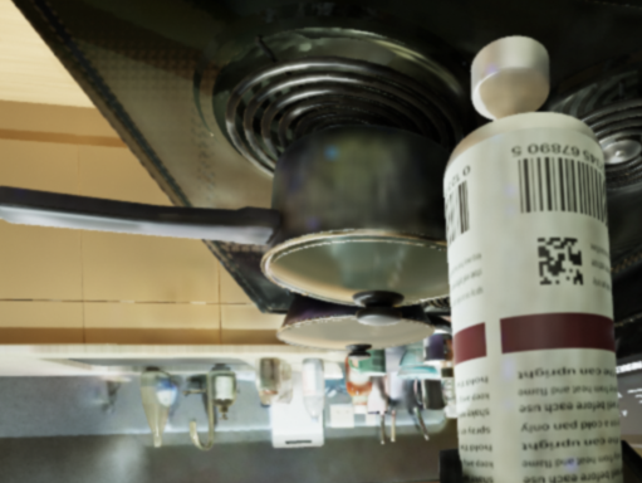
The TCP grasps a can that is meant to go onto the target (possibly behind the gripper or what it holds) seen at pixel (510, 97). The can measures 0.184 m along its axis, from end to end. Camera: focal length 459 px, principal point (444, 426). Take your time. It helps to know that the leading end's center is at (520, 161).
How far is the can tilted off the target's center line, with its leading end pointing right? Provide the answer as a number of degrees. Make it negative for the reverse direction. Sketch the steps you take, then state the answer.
Leading end at (520, 161)
50 mm back along its center line: (529, 307)
If it were straight, that would be at (525, 308)
The difference has a component of 3.6 px right
At about 3.0 px/mm, that's 3.6 / 3.0 = 1.2 mm
Its back end leans asin(1.2 / 50) = 1° that way, so its leading end points left
=> -1

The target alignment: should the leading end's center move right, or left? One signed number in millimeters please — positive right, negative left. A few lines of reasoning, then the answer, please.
Leading end at (520, 161), target at (510, 97)
Gap along the axis ≈ 20.9 mm
Pushed straight on, it lands at (518, 99)
Its miss has a component of 7.9 px right
Scale that way ≈ 3.02 px/mm
Offset = 7.9 / 3.02 = 2.6 mm
=> -2.6
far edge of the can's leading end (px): (521, 197)
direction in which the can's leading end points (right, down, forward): [-0.06, -1.00, 0.01]
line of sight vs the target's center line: 55 degrees
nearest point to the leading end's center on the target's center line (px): (512, 159)
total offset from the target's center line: 3.2 mm
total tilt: 1 degree
